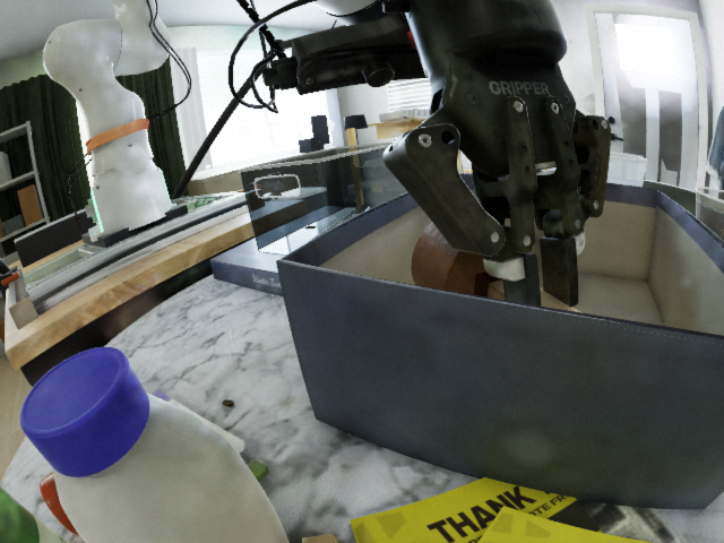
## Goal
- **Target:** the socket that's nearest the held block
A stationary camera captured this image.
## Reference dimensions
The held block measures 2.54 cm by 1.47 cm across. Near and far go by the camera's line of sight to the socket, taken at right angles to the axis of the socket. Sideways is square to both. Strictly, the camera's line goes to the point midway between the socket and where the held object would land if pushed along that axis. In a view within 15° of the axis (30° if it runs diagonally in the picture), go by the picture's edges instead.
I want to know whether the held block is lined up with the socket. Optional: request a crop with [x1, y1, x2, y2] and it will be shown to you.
[450, 230, 570, 350]
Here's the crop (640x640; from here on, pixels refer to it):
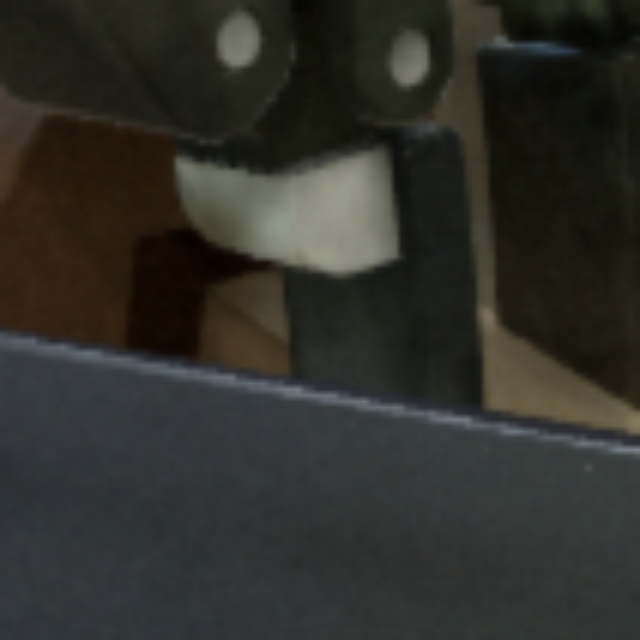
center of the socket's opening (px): (224, 284)
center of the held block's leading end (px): (283, 318)
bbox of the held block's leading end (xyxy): [192, 237, 370, 400]
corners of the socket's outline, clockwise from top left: (136, 236), (322, 200), (304, 328), (121, 371)
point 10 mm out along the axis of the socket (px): (278, 320)
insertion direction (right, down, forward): [-0.28, -0.36, 0.89]
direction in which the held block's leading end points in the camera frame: [-0.30, -0.37, 0.88]
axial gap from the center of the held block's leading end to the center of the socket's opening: 3 mm
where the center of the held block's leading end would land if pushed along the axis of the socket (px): (266, 306)

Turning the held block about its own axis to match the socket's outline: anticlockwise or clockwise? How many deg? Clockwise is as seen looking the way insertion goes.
3 degrees clockwise

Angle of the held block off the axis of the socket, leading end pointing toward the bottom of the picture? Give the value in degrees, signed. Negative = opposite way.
0

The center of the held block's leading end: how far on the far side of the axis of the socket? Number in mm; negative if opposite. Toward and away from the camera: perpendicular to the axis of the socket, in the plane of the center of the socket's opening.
+8

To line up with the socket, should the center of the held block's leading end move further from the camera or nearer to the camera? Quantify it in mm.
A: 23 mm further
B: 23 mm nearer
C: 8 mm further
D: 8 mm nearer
D
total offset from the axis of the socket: 8 mm
